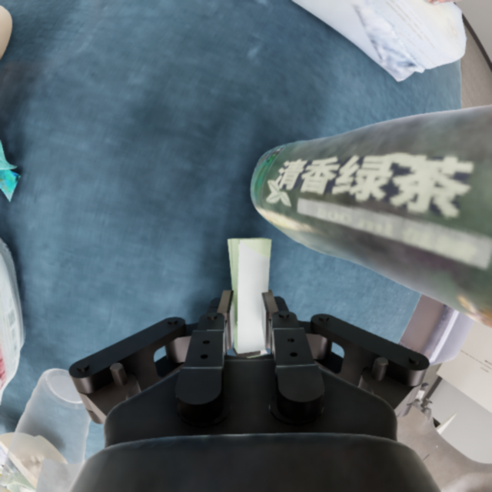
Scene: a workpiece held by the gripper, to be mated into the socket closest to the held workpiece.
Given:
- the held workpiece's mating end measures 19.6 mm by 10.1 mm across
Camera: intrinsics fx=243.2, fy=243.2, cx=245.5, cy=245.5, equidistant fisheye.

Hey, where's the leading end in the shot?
(249, 349)
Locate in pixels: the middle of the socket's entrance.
(249, 350)
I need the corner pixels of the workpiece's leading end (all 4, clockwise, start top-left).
(234, 347), (260, 343), (265, 350), (237, 354)
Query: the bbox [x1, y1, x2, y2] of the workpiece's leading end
[234, 343, 265, 354]
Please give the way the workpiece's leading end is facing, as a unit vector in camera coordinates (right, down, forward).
[-0.01, 0.99, 0.12]
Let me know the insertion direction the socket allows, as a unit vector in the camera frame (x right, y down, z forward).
[-0.02, 0.97, 0.24]
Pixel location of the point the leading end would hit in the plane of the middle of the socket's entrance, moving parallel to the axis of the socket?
(249, 352)
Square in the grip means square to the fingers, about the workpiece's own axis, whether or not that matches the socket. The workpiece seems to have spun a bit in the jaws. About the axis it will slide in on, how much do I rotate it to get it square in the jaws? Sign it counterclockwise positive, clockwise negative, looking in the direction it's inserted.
-15°
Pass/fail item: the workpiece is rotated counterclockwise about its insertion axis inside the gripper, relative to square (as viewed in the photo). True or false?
True
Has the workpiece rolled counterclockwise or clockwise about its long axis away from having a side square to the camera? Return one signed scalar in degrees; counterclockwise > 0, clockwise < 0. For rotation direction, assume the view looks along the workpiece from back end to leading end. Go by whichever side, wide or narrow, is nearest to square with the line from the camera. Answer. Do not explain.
16
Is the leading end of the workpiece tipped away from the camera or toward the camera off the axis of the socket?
Toward
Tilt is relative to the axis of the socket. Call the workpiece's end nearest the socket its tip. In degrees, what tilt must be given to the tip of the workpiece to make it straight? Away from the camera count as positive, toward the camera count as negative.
+7°
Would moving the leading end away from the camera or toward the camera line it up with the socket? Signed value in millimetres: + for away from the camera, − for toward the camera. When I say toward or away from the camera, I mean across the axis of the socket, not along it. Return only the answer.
2
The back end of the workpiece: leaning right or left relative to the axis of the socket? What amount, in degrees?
Left, 1°
